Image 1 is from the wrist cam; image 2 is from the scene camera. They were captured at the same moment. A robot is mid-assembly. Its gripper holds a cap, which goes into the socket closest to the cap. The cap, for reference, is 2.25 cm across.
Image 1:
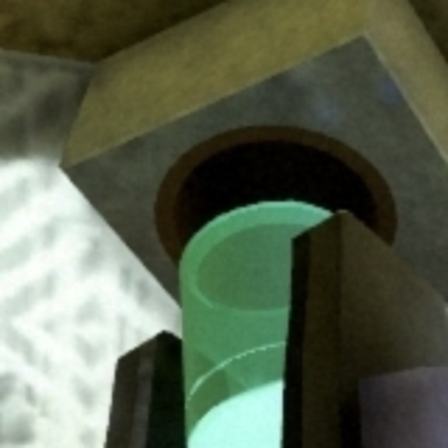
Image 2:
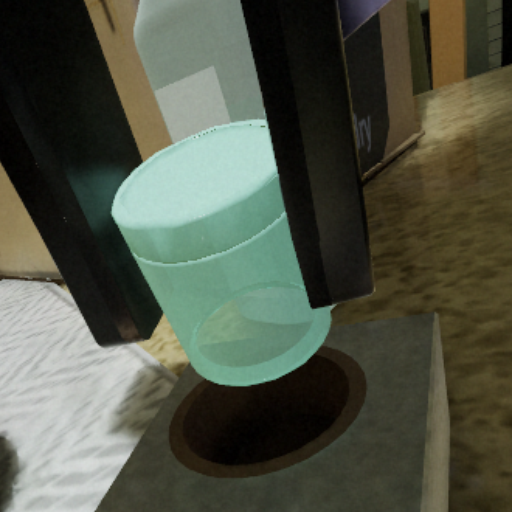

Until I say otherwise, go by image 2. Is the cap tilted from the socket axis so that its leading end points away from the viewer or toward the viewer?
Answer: away
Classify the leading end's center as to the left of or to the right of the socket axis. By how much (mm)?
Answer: right, 3.2 mm
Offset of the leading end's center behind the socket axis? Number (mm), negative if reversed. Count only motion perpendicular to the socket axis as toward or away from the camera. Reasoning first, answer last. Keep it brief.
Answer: Image 2: leading end at (257, 331), socket at (262, 402)
Image 1: leading end at (268, 259), socket at (276, 221)
Let g be the gap along the axis, d the offset away from image 2's camera, and s the offset to the right in image 2
s ≈ 3.2 mm
In image 2 it looks 10.4 mm out along the axis: 0.82 g + 0.57 d - 0.01 s = 10.4
In image 1 it looks -0.4 mm across the axis (right is positive): -0.89 d + 0.45 s = -0.4
Solving: g = 11.3 mm, d = 2.1 mm
Answer: 2.1
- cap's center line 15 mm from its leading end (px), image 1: (280, 359)
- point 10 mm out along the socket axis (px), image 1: (270, 273)
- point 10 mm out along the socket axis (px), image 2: (242, 352)
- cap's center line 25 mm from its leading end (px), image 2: (198, 172)
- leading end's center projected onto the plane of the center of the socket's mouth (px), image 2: (277, 389)
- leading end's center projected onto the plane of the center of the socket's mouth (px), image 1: (275, 200)
